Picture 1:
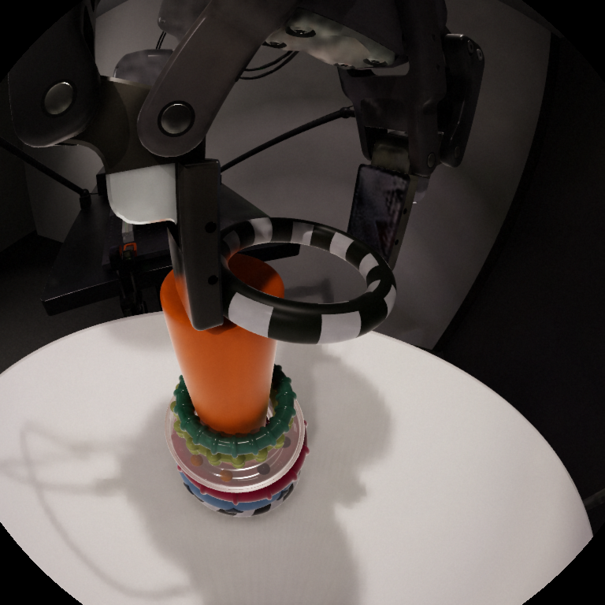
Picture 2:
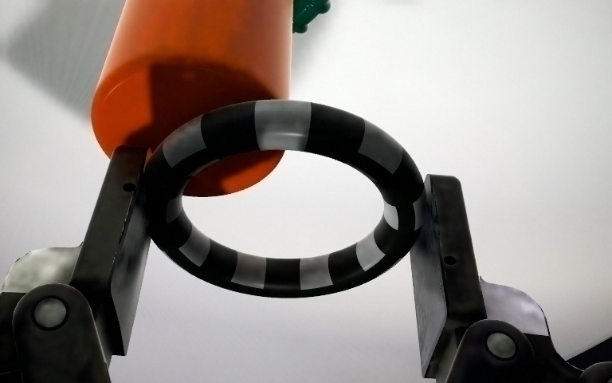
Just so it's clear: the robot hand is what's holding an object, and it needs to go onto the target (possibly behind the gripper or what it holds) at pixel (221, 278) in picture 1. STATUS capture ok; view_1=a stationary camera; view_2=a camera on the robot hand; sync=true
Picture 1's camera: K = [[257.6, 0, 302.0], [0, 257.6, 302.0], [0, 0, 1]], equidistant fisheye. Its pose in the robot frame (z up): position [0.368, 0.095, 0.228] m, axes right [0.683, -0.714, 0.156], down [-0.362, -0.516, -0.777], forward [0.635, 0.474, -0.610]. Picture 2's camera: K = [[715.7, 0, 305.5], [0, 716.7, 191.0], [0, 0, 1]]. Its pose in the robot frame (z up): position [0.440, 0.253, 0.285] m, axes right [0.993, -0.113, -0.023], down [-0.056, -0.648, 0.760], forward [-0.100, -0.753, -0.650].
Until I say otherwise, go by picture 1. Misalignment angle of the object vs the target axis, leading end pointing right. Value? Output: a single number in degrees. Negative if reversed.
-1

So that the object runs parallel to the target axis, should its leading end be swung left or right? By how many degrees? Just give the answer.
Right, 1°

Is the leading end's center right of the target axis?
Yes

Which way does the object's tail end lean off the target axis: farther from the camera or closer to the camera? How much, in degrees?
0°
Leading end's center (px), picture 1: [296, 277]
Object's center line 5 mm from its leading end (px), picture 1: [299, 263]
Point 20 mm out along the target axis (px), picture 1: [221, 217]
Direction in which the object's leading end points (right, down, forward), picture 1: [-0.17, 0.77, 0.61]
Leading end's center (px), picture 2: [283, 193]
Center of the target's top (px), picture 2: [188, 140]
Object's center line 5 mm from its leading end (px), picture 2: [282, 212]
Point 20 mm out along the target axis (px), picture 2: [174, 217]
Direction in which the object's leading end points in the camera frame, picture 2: [0.01, -0.77, 0.64]
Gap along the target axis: 2.4 mm
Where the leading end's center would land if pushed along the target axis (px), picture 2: [284, 185]
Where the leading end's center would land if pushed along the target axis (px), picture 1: [295, 284]

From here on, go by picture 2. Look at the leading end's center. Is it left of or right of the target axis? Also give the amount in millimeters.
Right, 21.0 mm

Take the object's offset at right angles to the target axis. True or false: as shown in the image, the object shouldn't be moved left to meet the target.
False
